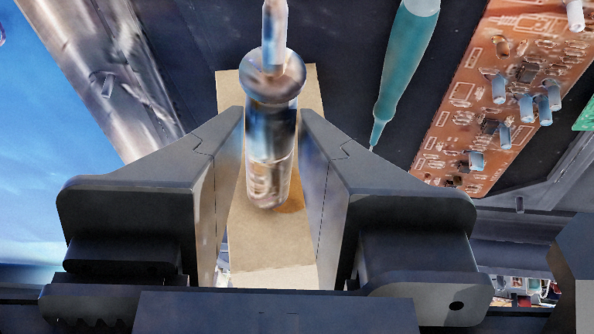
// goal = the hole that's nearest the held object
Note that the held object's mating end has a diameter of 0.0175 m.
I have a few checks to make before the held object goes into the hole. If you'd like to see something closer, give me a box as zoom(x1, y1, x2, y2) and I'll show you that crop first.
zoom(200, 80, 350, 230)
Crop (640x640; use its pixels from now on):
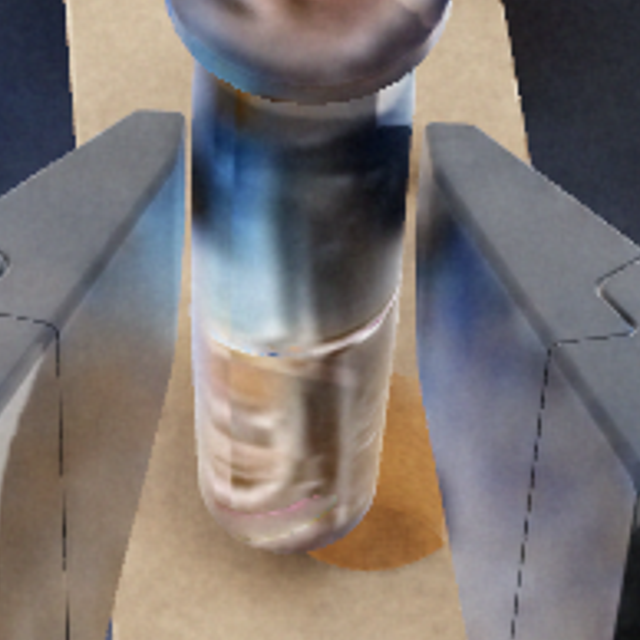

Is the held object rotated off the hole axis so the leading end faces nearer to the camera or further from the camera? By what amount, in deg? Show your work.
If it were straight, the held object would be seen about 25° from end-on
It's seen about 26° from end-on
Its back end leans 26 - 25 = 1° further from the camera, so its leading end points nearer to the camera
Answer: Nearer, 1°

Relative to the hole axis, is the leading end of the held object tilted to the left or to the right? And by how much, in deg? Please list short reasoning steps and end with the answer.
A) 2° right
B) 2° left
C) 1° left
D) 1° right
Leading end at [288, 478]
50 mm back along its center line: [299, 203]
If it were straight, that would be at [279, 207]
The difference has a component of 19.6 px to the right
At about 12.74 px/mm, that's 19.6 / 12.74 = 1.5 mm
Its back end leans asin(1.5 / 50) = 2° that way, so its leading end points to the left
Answer: B

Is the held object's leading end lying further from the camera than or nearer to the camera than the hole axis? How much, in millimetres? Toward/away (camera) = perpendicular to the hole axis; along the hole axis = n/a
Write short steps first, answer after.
Leading end at [288, 478], hole at [368, 468]
Gap along the axis ≈ 1.6 mm
Pushed straight in, it lands at [288, 485]
Its miss has a component of 17.7 px nearer to the camera
Scale that way ≈ 9.31 px/mm
Offset = 17.7 / 9.31 = 1.9 mm
Answer: Nearer, 1.9 mm

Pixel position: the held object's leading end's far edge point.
[288, 399]

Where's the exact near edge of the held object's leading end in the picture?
[287, 560]

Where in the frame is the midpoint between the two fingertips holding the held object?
[325, 156]

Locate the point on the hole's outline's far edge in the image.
[368, 369]

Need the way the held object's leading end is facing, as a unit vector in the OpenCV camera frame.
[-0.06, 0.47, 0.88]
